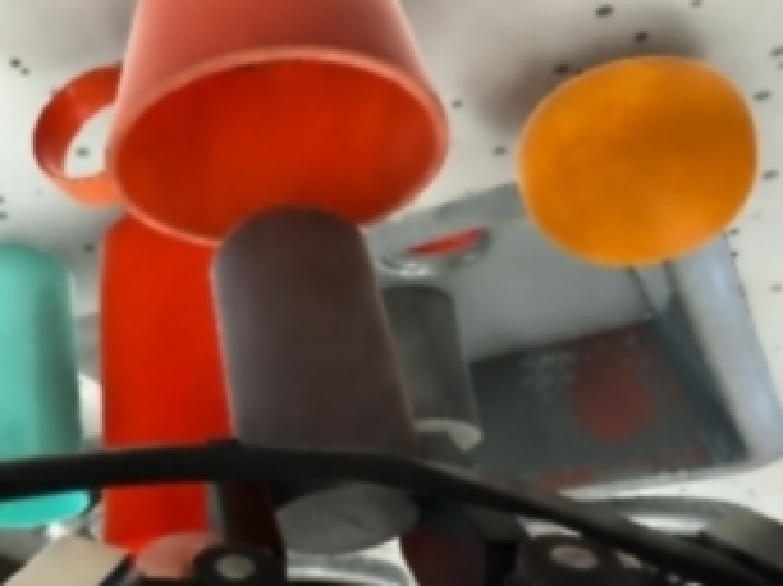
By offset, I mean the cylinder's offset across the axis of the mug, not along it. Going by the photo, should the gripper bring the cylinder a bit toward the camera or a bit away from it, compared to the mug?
A bit toward the camera, 12 mm.
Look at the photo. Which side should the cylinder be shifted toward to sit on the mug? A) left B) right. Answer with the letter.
A
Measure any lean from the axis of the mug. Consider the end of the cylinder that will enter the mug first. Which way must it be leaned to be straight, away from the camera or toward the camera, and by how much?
Toward the camera, 9°
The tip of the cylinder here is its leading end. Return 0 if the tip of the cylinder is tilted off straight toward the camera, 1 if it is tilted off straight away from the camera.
1
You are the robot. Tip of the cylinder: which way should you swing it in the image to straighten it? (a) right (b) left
a
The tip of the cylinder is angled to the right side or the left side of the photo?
It is angled to the left side.
